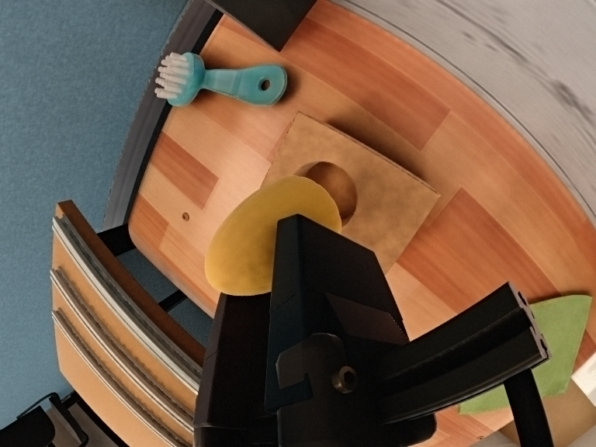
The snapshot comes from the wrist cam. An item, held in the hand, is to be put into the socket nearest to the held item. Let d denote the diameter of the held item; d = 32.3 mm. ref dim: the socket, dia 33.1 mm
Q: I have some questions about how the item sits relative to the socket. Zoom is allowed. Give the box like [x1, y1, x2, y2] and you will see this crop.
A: [190, 140, 420, 370]
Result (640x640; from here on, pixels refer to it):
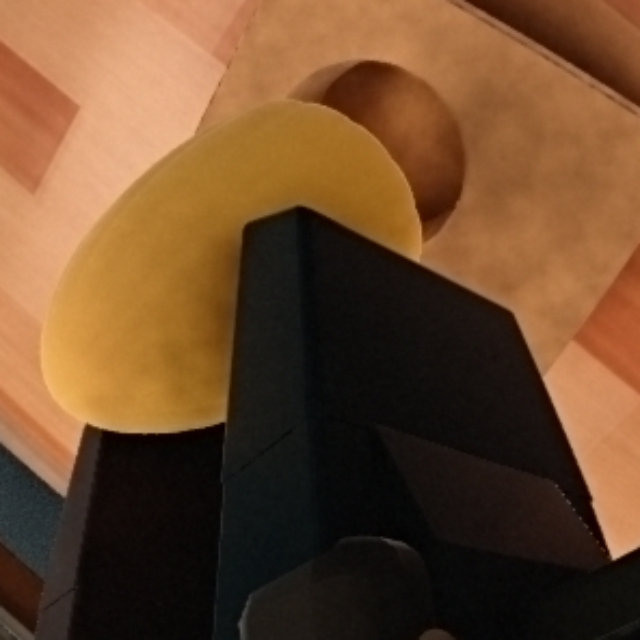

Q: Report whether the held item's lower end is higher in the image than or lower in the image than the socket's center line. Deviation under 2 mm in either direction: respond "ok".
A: Lower

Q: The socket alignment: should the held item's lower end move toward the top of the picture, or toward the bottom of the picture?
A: Up

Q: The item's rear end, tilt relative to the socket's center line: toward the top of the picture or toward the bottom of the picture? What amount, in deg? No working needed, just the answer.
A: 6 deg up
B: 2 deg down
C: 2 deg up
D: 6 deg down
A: D

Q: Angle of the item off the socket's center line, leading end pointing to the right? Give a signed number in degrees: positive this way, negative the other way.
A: 10

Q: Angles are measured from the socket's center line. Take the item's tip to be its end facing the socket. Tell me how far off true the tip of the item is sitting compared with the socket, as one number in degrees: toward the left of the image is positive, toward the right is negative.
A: -10°
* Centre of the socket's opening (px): [363, 161]
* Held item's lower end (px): [300, 227]
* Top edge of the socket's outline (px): [364, 59]
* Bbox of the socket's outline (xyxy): [267, 59, 465, 259]
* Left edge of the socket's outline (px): [266, 156]
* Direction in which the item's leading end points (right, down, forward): [0.47, -0.32, 0.82]
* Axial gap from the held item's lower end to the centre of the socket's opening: 32.3 mm
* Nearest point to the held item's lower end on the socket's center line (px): [301, 202]
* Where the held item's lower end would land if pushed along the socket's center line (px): [362, 181]
